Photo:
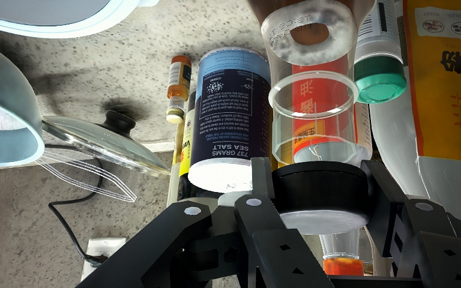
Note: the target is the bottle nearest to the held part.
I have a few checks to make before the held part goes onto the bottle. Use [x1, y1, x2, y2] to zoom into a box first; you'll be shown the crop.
[250, 100, 390, 240]
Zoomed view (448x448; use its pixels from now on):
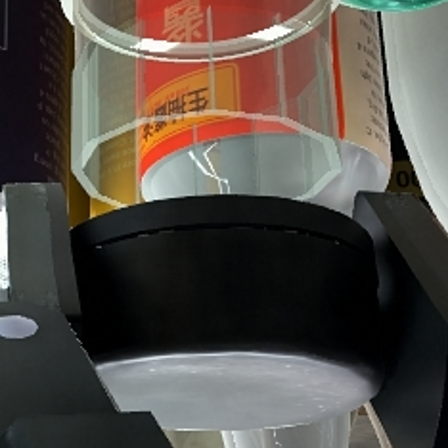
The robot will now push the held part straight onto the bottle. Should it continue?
Yes. It's lined up and straight, so push it straight on.
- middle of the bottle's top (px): (204, 169)
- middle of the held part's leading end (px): (209, 254)
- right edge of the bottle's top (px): (343, 165)
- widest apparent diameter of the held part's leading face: 322 px
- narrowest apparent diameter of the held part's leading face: 115 px
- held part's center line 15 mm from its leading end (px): (215, 370)
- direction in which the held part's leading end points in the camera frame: [0.04, -0.90, 0.44]
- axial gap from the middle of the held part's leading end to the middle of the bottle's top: 11.7 mm
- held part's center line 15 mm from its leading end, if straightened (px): (213, 370)
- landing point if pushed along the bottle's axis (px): (205, 169)
